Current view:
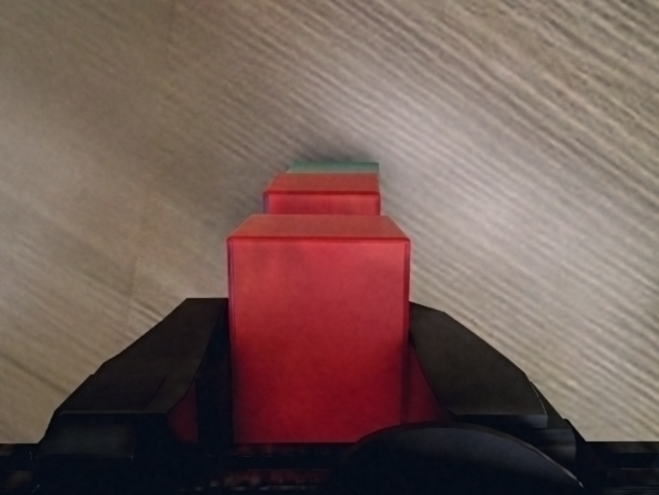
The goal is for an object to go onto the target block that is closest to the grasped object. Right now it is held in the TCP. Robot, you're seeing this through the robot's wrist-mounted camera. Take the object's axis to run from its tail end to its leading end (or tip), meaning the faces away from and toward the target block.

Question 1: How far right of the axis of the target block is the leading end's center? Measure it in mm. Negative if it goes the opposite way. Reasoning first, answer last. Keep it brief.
Leading end at (320, 348), target block at (321, 301)
Gap along the axis ≈ 27.6 mm
Pushed straight on, it lands at (328, 302)
Its miss has a component of 6.6 px right
Scale that way ≈ 3.7 px/mm
Offset = 6.6 / 3.7 = 1.8 mm
=> 1.8
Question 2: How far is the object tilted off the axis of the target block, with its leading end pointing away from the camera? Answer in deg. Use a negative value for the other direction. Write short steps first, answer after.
Leading end at (320, 348)
30 mm back along its center line: (319, 412)
If it were straight, that would be at (307, 428)
The difference has a component of 17.3 px closer to the camera
At about 5.14 px/mm, that's 17.3 / 5.14 = 3.4 mm
Its tail end leans asin(3.4 / 30) = 7° that way, so its leading end points farther from the camera
=> 7
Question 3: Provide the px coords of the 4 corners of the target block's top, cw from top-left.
(260, 192), (380, 192), (377, 400), (269, 397)
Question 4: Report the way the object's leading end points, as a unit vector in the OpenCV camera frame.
[-0.01, -0.18, 0.98]
